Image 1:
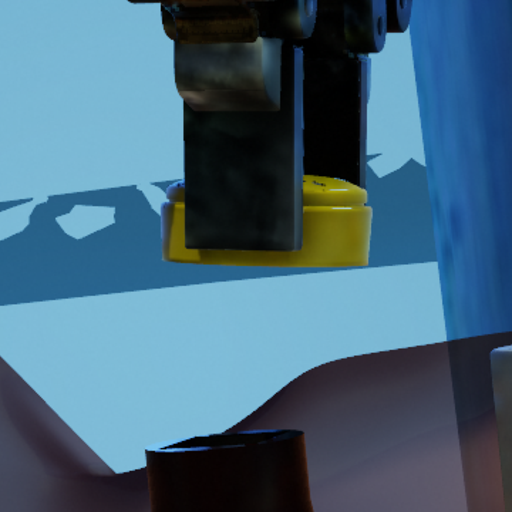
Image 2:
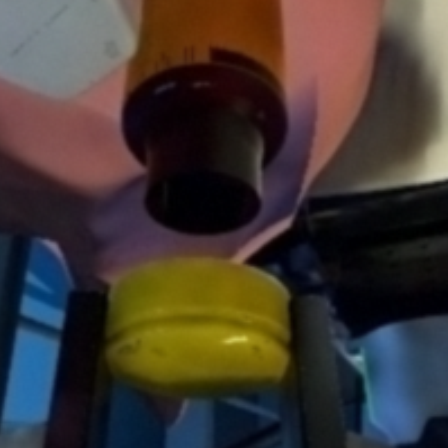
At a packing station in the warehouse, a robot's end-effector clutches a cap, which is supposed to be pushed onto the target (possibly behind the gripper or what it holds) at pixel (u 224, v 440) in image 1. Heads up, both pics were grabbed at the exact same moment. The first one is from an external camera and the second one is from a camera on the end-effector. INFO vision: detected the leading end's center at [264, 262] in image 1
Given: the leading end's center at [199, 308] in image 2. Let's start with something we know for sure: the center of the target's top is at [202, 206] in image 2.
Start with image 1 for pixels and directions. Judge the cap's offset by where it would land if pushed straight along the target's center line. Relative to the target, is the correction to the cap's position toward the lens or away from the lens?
Away from the lens
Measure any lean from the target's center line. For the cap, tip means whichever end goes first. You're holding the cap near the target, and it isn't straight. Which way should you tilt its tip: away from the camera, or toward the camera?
toward
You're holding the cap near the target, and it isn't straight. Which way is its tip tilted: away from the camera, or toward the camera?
away
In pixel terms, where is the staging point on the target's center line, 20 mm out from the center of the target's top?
[214, 339]
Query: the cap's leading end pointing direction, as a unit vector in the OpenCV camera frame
[-0.02, 0.99, 0.11]
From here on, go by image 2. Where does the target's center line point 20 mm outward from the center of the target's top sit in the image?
[200, 272]
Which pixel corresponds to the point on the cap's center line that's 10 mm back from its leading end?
[197, 350]
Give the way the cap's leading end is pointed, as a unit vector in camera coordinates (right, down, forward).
[0.03, -0.86, 0.51]
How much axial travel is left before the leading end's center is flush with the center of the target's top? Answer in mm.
34.2 mm
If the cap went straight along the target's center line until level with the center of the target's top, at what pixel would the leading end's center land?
[202, 180]
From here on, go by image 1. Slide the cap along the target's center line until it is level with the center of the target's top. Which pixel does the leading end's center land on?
[281, 436]
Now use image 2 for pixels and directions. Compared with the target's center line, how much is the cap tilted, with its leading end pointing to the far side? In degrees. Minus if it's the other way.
7
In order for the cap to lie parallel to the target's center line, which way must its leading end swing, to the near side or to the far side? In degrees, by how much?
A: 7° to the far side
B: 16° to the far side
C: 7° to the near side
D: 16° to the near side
C
